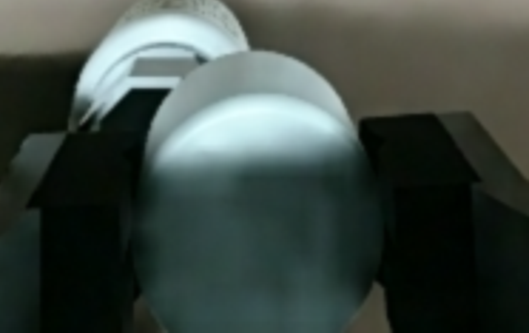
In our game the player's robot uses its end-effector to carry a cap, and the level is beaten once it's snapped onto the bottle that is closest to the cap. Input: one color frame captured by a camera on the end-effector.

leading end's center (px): (251, 160)
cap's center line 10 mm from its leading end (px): (257, 209)
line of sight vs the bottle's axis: 22°
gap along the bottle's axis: 3 mm
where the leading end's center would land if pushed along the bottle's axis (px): (250, 151)
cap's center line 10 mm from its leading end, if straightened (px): (256, 196)
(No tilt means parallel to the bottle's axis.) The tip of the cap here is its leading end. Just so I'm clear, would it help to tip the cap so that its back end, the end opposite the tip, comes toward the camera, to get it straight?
Yes
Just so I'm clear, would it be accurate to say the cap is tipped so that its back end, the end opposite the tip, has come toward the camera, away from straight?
No
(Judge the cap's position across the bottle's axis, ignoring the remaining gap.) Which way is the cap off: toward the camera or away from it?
Toward the camera, 2 mm.
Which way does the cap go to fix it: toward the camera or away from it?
Away from the camera, 2 mm.
